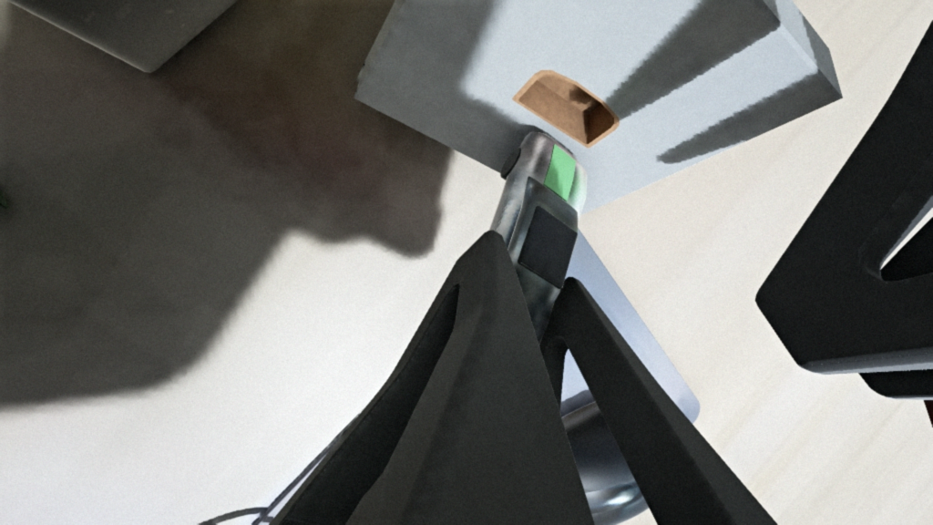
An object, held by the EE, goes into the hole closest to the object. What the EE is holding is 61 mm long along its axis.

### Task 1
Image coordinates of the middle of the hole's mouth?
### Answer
(571, 110)
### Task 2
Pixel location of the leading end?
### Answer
(558, 149)
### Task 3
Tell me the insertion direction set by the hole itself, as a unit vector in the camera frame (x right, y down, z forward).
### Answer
[0.14, -0.92, 0.37]
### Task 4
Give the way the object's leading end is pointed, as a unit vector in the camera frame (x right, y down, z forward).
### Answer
[0.34, -0.87, 0.35]
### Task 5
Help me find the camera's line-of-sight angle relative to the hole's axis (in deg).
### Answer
47
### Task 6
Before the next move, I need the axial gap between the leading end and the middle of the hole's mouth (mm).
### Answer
1
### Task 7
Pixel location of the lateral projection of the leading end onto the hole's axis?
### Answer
(570, 114)
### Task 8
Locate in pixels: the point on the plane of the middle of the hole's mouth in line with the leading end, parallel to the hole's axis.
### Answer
(558, 145)
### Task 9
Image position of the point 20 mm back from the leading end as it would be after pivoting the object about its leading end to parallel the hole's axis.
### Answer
(554, 211)
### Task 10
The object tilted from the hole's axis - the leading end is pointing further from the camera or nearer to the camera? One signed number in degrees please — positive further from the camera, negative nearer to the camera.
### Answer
3
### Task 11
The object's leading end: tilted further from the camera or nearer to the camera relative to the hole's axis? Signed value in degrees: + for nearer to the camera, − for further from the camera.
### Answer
-3
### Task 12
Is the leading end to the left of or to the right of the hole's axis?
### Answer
Left
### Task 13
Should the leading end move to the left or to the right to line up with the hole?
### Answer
Right
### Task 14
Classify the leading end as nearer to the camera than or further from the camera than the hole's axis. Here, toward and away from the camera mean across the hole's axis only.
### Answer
Further
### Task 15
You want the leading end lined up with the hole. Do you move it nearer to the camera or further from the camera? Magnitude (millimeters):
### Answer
13 mm nearer
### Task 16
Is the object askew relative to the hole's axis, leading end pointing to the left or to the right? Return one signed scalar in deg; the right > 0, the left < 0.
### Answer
12
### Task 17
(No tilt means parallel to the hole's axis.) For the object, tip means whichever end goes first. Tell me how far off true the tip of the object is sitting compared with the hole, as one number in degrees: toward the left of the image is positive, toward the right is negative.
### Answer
-12°
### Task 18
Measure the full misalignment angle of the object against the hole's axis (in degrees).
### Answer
12
